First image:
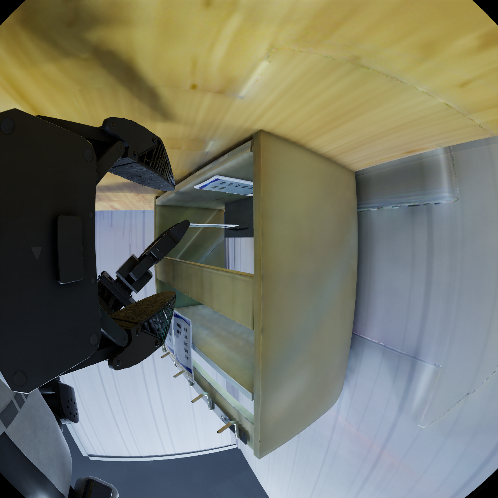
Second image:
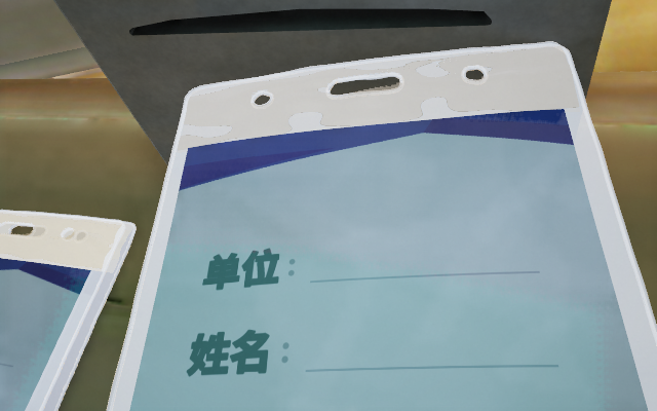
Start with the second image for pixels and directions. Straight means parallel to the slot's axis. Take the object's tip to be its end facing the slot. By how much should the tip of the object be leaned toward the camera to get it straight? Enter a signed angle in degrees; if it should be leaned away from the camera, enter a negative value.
3.5°
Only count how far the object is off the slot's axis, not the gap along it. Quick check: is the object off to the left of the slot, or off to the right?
It's off to the right.
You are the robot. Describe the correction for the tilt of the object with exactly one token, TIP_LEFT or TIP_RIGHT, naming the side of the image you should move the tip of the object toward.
TIP_RIGHT
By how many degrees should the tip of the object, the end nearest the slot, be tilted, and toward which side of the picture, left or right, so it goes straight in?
8.7° to the right
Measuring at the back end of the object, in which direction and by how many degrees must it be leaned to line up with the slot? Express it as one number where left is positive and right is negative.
+8.7°
